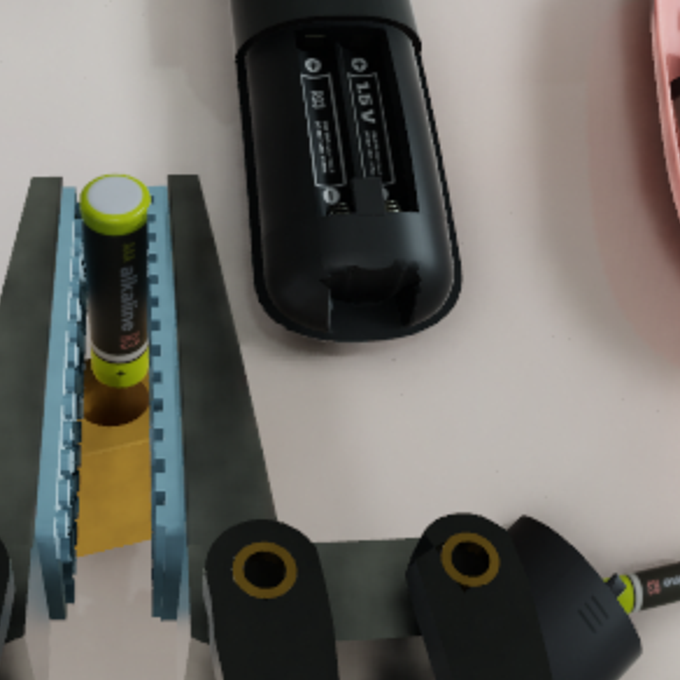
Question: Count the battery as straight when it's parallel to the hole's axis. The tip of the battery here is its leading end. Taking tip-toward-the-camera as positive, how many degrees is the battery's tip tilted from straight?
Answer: -12 degrees
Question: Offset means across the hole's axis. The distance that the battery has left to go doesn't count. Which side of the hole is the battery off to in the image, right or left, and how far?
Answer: Right, 1.7 mm
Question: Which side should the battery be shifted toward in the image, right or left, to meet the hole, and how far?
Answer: Left, 1.7 mm
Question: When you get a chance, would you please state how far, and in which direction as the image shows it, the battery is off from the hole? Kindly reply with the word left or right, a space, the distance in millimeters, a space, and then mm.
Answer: right 1.7 mm
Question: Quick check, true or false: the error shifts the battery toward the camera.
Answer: False
